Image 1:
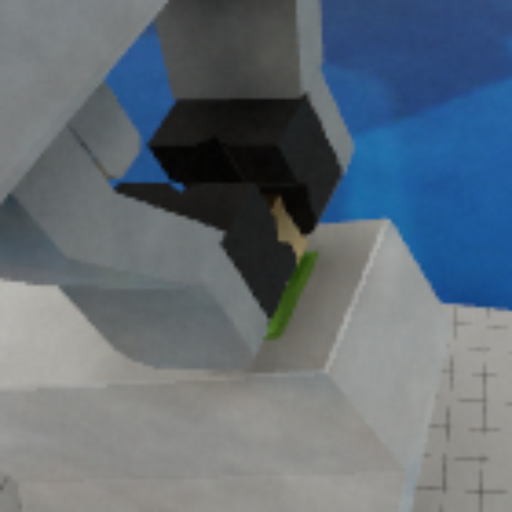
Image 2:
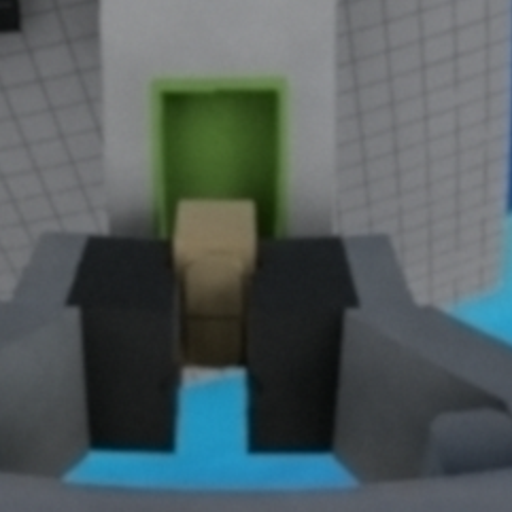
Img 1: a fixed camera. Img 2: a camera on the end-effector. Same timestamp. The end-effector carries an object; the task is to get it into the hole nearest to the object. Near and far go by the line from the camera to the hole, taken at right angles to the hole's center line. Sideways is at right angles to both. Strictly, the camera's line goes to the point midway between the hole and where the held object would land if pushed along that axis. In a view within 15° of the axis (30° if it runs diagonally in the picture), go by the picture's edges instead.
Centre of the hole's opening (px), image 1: x=225, y=298
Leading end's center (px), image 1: x=244, y=264
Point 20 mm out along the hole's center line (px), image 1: x=144, y=202
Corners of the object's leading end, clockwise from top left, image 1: x=205, y=242, x=309, y=241, x=287, y=287, x=179, y=287
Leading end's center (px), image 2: x=215, y=264
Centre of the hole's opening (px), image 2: x=220, y=179
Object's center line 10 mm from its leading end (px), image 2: x=213, y=309
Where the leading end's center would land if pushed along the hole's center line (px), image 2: x=215, y=240
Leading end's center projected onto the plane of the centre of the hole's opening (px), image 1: x=271, y=297

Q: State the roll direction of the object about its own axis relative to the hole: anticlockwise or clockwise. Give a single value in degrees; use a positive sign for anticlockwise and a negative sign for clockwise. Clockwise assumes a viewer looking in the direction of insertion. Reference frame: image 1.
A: -1.0

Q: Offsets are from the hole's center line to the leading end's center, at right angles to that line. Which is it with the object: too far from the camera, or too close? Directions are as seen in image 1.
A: Too close to the camera, 6.2 mm.

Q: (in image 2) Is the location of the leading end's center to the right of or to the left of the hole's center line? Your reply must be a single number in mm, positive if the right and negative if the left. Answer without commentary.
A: -0.5
